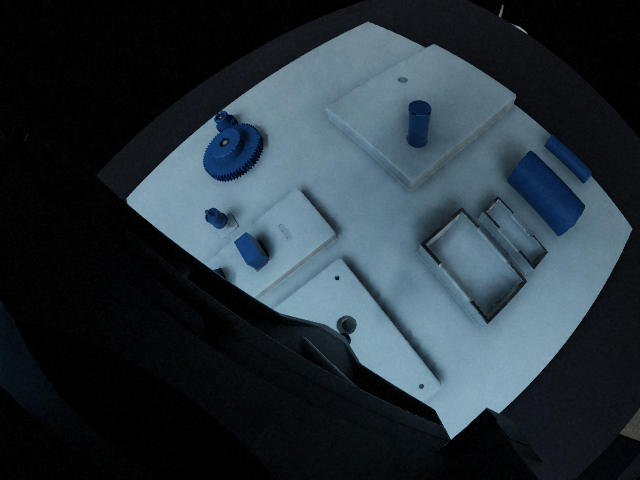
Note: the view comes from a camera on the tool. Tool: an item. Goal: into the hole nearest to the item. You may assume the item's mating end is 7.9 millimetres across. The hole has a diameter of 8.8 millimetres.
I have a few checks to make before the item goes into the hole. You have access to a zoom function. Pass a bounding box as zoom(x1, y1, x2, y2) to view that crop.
zoom(300, 300, 400, 400)
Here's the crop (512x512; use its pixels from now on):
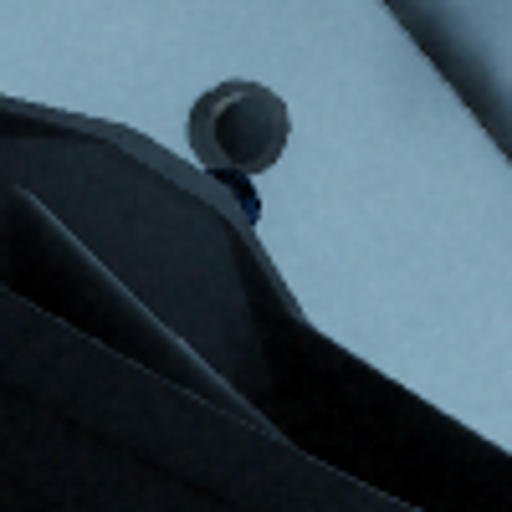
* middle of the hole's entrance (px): (238, 129)
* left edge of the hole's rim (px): (203, 129)
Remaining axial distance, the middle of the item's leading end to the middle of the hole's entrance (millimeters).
Hard to tell when looking along the axis: probably 19 to 38 mm. A look from the side would settle it.
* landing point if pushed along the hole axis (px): (267, 194)
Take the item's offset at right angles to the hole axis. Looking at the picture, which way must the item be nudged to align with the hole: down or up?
Up
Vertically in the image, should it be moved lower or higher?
Higher
